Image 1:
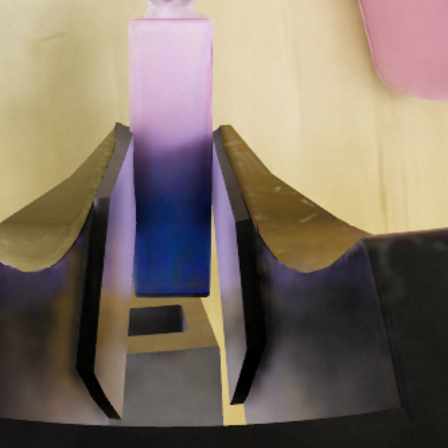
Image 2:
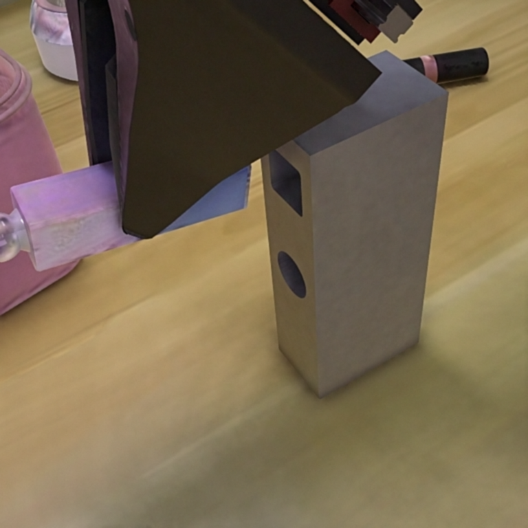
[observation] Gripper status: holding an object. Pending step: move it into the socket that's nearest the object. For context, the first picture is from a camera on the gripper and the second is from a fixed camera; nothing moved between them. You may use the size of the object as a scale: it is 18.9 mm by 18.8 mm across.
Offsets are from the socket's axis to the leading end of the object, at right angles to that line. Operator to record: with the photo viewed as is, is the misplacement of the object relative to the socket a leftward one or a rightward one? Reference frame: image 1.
Rightward
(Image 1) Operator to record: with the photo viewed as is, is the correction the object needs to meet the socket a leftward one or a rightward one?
Leftward
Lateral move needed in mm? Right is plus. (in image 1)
-7 mm
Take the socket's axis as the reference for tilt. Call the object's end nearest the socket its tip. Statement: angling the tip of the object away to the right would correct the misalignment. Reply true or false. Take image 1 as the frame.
true
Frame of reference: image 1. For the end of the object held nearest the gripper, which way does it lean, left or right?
right
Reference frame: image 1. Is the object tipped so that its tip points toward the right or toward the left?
Its tip points toward the left.
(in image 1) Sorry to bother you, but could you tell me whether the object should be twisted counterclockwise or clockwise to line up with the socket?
Counterclockwise
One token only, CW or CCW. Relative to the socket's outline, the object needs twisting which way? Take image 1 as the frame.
CCW
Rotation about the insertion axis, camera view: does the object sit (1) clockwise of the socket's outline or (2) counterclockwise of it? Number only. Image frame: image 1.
1
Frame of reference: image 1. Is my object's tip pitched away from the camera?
Yes.
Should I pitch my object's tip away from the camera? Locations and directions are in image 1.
No.
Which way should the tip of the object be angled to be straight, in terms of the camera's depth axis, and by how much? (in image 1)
Toward the camera, 8°
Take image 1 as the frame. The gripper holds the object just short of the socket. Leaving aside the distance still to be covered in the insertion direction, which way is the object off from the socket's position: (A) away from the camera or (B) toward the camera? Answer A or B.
B
